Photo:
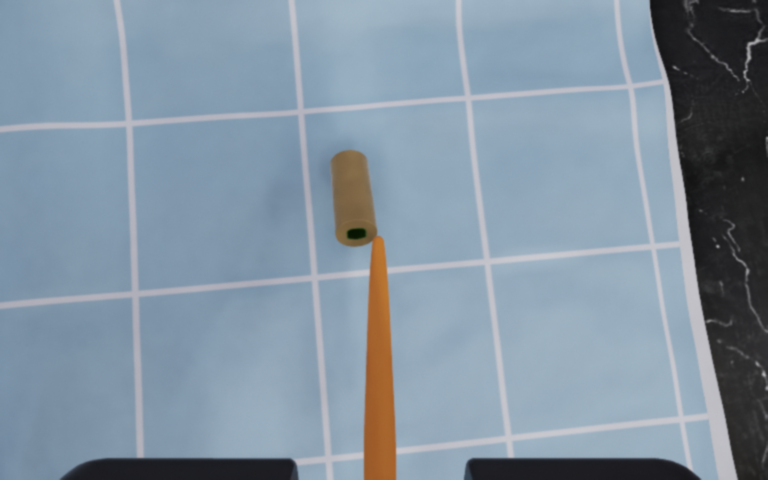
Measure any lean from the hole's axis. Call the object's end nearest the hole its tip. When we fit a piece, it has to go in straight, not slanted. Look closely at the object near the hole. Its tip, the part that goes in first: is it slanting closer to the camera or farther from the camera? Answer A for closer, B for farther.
A
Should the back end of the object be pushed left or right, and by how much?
Right, 6°
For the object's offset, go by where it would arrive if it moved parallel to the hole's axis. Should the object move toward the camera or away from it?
away
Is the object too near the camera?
Yes
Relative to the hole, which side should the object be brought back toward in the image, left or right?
Left
